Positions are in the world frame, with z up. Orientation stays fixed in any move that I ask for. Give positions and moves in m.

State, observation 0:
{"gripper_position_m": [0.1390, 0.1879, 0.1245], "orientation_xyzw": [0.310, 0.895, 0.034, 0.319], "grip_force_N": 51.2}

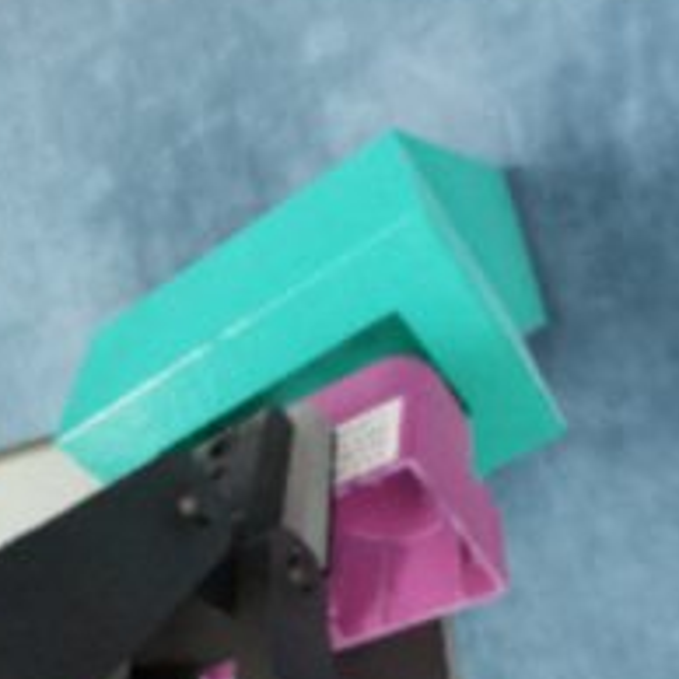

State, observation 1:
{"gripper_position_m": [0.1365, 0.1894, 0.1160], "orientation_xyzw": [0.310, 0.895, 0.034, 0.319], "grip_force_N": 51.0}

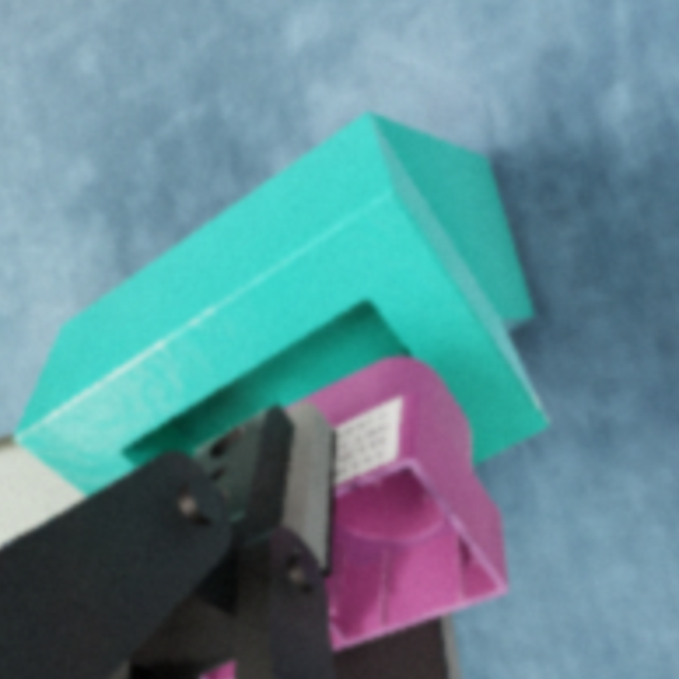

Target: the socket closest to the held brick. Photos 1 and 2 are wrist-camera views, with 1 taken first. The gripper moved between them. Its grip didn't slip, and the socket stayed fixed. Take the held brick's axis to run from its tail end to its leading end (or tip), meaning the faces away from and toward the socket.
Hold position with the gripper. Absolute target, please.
[0.1365, 0.1894, 0.1160]

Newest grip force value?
51.0 N

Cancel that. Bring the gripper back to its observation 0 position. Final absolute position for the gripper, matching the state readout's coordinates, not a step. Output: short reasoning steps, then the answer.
Now at [0.1365, 0.1894, 0.1160]
Move by [0.0025, -0.0015, 0.0085]
x: 0.1365 + 0.0025 = 0.1390
y: 0.1894 - 0.0015 = 0.1879
z: 0.1160 + 0.0085 = 0.1245
Answer: [0.1390, 0.1879, 0.1245]
